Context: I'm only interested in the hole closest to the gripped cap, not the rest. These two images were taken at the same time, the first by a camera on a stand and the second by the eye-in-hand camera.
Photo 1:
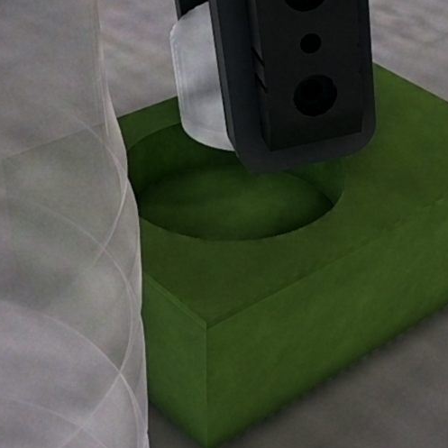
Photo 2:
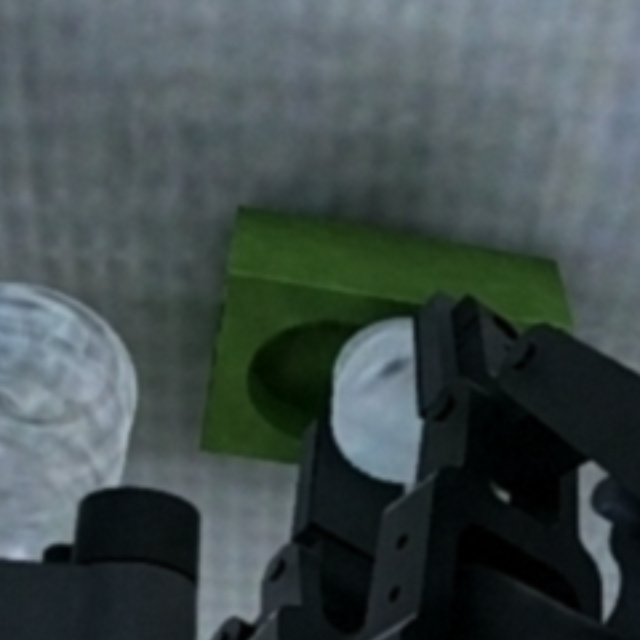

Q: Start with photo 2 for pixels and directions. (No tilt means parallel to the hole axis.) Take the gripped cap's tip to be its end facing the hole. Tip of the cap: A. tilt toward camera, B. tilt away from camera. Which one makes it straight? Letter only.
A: A

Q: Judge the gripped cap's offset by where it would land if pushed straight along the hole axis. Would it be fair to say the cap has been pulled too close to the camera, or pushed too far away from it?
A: pulled

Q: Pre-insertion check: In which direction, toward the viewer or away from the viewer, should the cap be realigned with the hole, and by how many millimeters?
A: Away from the viewer, 3.9 mm

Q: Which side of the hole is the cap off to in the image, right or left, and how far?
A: Right, 16.2 mm
